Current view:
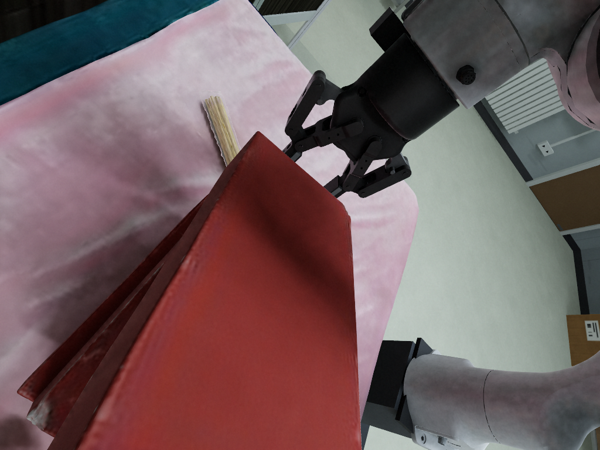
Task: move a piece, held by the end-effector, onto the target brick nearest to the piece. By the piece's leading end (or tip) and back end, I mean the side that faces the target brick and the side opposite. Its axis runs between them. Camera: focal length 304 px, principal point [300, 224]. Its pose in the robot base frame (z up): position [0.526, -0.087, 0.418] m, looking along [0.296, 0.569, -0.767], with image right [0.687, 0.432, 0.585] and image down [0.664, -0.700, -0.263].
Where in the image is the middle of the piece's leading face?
[242, 300]

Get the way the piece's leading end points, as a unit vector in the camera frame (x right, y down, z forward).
[-0.67, 0.54, 0.52]

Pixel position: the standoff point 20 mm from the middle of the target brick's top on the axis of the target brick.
[227, 303]

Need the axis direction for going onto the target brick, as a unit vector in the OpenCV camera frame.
[-0.58, 0.26, 0.77]

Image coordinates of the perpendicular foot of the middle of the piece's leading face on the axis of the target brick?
[244, 300]

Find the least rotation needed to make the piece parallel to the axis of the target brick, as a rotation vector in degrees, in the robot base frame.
[22, 3, 0]

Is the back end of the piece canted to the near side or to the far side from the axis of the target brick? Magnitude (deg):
13° to the far side

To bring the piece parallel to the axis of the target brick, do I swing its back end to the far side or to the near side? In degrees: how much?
13° to the near side

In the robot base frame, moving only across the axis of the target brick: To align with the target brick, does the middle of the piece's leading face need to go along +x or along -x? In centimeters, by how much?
0.08 cm +x

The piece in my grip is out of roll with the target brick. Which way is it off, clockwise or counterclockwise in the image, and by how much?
Counterclockwise, by 7°.

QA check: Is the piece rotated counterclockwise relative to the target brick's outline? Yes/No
Yes

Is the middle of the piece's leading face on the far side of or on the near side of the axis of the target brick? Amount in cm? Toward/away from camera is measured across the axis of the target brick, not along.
0.11 cm to the near side

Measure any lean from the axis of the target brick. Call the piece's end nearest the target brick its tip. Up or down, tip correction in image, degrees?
Up 18°

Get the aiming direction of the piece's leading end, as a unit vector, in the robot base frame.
[0.05, -0.37, -0.93]
